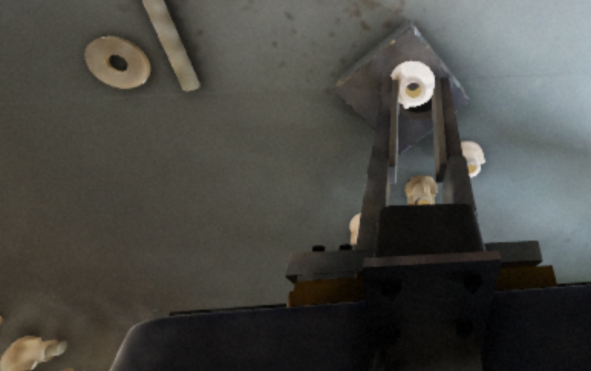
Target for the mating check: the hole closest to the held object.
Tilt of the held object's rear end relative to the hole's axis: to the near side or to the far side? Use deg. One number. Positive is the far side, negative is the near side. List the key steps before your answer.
If it were straight, the held object would be seen about 18° from end-on
It's seen about 11° from end-on
Its rear end leans 18 - 11 = 7° to the near side, so its leading end points to the far side
Answer: -7
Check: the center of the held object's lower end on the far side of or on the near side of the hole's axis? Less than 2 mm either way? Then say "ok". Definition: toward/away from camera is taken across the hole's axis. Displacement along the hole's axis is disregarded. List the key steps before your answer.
Leading end at x=412, y=83, hole at x=420, y=97
Gap along the axis ≈ 5.4 mm
Pushed straight in, it lands at x=412, y=80
Its miss has a component of 18.3 px to the near side
Scale that way ≈ 1.72 px/mm
Offset = 18.3 / 1.72 = 10.6 mm
Answer: near side
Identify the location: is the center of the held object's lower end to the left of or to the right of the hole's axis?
left
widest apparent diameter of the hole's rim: 50 px
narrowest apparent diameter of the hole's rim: 46 px
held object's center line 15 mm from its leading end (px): x=413, y=89
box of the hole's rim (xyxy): [395, 74, 444, 120]
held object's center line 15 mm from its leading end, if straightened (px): x=413, y=93
